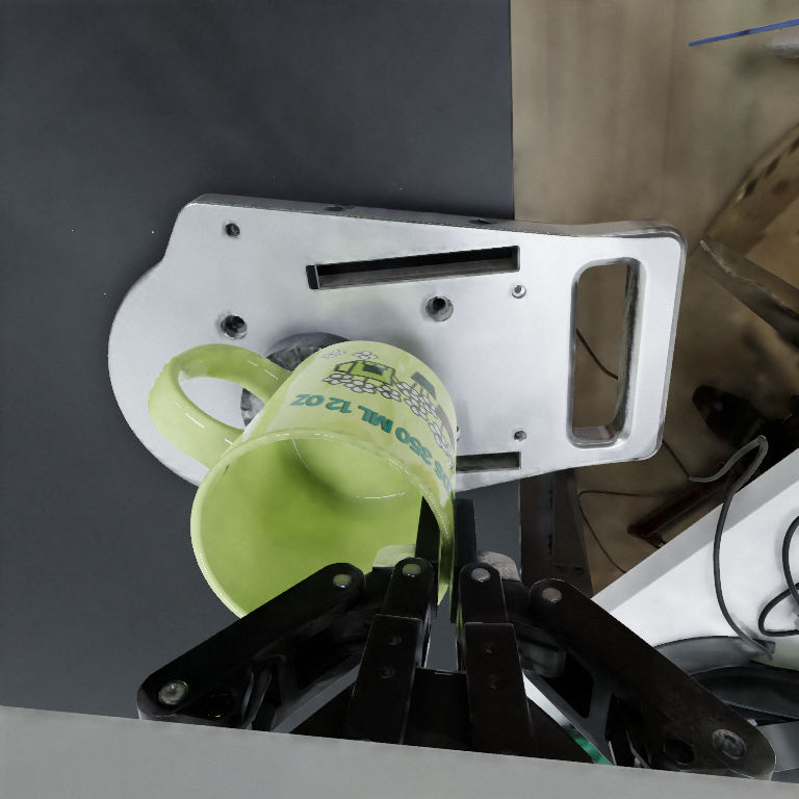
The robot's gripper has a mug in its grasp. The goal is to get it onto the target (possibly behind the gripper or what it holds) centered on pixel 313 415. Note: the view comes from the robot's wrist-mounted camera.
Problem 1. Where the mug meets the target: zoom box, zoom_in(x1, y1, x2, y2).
zoom_in(130, 280, 590, 740)
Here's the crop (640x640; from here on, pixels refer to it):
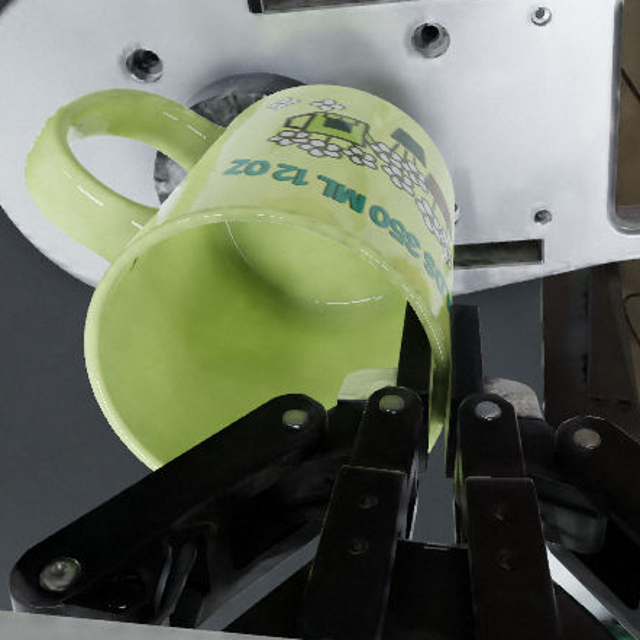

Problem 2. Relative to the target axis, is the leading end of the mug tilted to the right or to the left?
Right

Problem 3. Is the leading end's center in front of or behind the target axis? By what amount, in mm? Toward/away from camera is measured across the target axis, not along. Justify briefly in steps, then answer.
Leading end at [329, 203], target at [255, 188]
Gap along the axis ≈ 10.5 mm
Pushed straight on, it lands at [331, 186]
Its miss has a component of 18.2 px toward the viewer
Scale that way ≈ 2.44 px/mm
Offset = 18.2 / 2.44 = 7.5 mm
Answer: 7.5 mm in front

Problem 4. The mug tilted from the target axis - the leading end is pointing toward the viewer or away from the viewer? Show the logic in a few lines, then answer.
Leading end at [329, 203]
50 mm back along its center line: [300, 278]
If it were straight, that would be at [314, 296]
The difference has a component of 14.0 px toward the viewer
At about 2.82 px/mm, that's 14.0 / 2.82 = 5.0 mm
Its back end leans asin(5.0 / 50) = 6° that way, so its leading end points away from the viewer
Answer: Away
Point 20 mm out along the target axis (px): [245, 219]
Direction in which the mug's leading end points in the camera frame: [0.11, -0.38, 0.92]
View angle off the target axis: 33 deg
